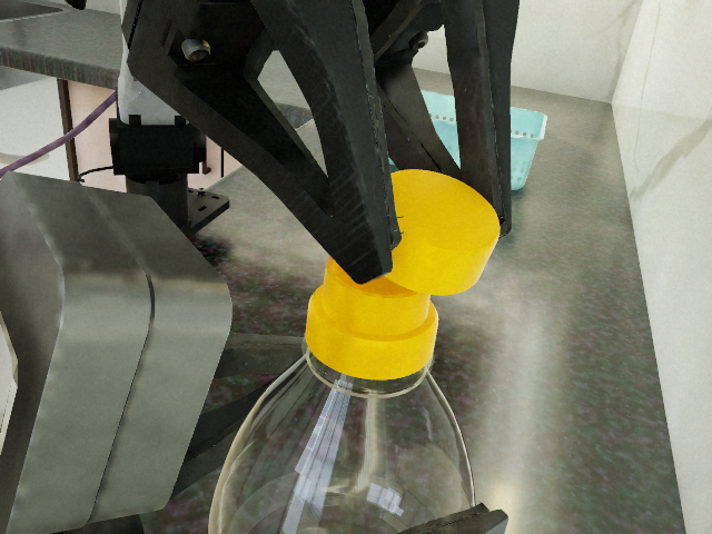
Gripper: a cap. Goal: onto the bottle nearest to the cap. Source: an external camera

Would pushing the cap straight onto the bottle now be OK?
Not yet. Tilt the cap's top 9° left and 11° to the far side, pivoting on its lower end. Shift the cap 8.7 mm left and 1.4 mm to the near side. Then slide it straight on.
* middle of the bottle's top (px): (379, 267)
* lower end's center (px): (420, 250)
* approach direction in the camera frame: [-0.11, 0.86, 0.49]
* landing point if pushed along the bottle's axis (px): (417, 270)
